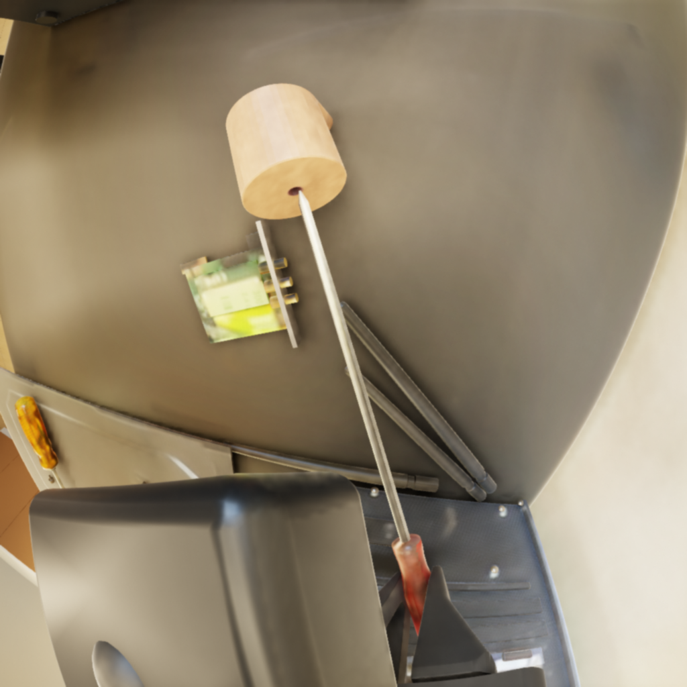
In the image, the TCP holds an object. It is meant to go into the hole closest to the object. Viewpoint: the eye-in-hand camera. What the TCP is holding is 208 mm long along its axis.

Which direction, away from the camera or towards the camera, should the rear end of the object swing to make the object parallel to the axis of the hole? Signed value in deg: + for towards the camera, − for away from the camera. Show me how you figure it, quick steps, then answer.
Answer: Leading end at [299, 191]
50 mm back along its center line: [334, 307]
If it were straight, that would be at [335, 305]
The difference has a component of 2.0 px away from the camera
At about 0.61 px/mm, that's 2.0 / 0.61 = 3.3 mm
Its rear end leans asin(3.3 / 50) = 4° that way, so its leading end points towards the camera
So: 4
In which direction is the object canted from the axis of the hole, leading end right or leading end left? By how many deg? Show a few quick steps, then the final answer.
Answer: Leading end at [299, 191]
50 mm back along its center line: [334, 307]
If it were straight, that would be at [335, 305]
The difference has a component of 1.6 px left
At about 2.76 px/mm, that's 1.6 / 2.76 = 0.6 mm
Its rear end leans asin(0.6 / 50) = 1° that way, so its leading end points right
So: Right, 1 deg
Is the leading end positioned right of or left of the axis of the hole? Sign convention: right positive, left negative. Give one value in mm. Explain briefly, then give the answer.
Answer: Leading end at [299, 191], hole at [295, 191]
Gap along the axis ≈ 0.5 mm
Pushed straight in, it lands at [299, 190]
Its miss has a component of 4.3 px right
Scale that way ≈ 2.49 px/mm
Offset = 4.3 / 2.49 = 1.7 mm
So: 1.7
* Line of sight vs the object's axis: 61 deg
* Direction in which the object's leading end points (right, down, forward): [-0.29, -0.96, 0.05]
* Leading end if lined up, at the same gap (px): [295, 192]
